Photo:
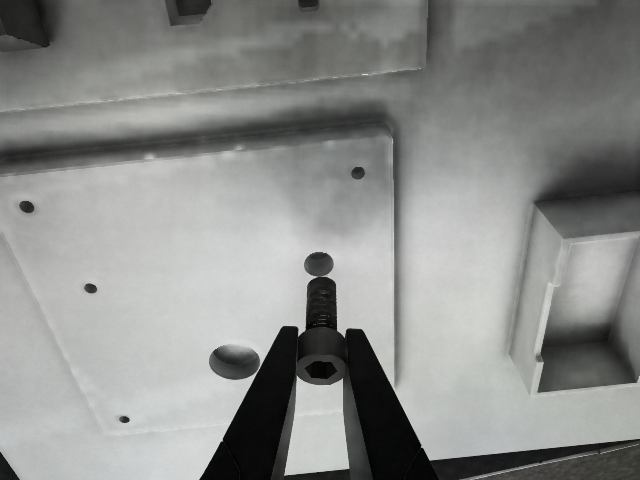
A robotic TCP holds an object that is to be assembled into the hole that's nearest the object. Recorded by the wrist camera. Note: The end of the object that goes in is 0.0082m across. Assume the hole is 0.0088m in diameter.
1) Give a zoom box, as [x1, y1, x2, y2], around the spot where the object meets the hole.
[230, 230, 390, 390]
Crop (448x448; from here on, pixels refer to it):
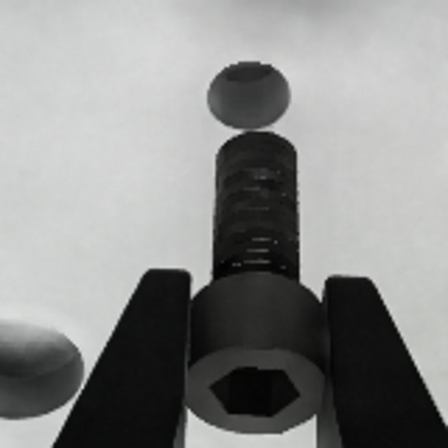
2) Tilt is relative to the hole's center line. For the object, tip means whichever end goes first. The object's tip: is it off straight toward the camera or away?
Toward, by 6°.
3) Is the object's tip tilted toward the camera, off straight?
Yes.
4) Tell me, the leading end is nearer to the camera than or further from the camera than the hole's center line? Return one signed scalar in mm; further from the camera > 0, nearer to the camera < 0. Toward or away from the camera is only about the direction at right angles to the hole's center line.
-1.9
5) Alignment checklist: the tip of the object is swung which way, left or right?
right
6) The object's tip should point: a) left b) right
a
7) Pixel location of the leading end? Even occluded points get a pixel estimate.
[256, 156]
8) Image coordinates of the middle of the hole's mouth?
[249, 97]
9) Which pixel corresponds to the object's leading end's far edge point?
[259, 185]
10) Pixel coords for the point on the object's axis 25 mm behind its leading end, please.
[255, 359]
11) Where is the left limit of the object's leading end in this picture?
[215, 158]
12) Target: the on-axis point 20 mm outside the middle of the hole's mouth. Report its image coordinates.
[260, 218]
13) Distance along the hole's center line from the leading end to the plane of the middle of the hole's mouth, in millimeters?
12.9 mm
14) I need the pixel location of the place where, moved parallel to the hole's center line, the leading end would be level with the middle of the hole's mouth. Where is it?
[249, 82]
